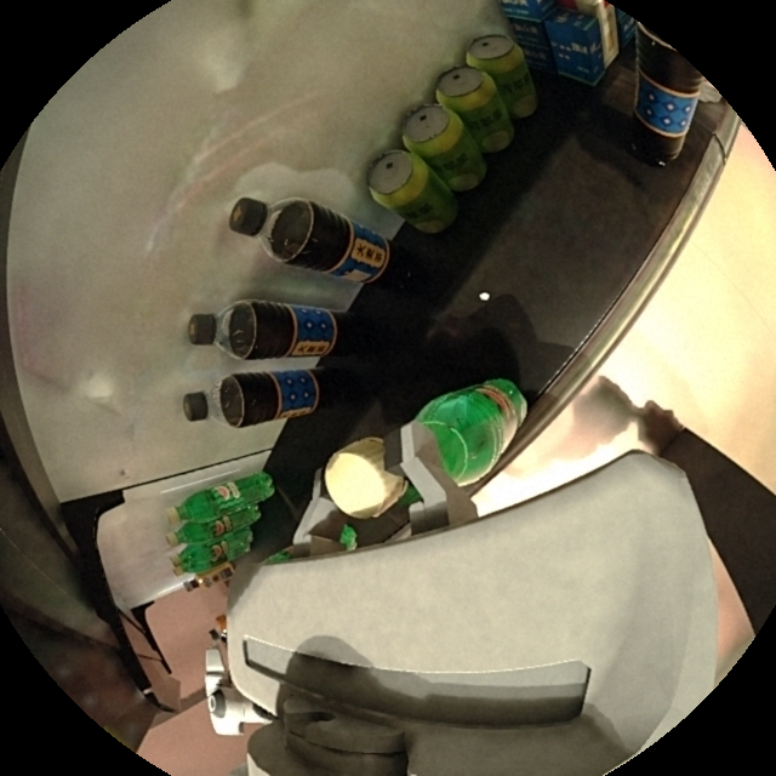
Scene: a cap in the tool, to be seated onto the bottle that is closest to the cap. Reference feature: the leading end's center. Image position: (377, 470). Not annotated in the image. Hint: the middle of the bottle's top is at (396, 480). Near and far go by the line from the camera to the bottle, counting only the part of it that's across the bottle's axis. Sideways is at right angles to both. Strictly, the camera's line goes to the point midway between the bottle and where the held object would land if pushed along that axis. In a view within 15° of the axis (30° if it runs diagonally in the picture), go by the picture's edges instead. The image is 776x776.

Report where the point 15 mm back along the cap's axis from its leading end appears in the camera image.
(357, 483)
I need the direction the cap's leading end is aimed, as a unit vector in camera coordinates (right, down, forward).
[0.50, -0.13, 0.86]
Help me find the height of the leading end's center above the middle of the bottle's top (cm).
0.87 cm
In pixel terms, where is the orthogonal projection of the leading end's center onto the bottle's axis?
(386, 487)
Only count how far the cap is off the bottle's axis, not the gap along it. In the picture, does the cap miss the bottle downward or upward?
It misses upward in the picture.
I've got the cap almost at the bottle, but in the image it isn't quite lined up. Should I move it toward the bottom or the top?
bottom
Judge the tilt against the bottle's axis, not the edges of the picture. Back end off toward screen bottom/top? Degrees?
Toward screen bottom, 3°
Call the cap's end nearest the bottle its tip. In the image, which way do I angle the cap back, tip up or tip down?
Tip down
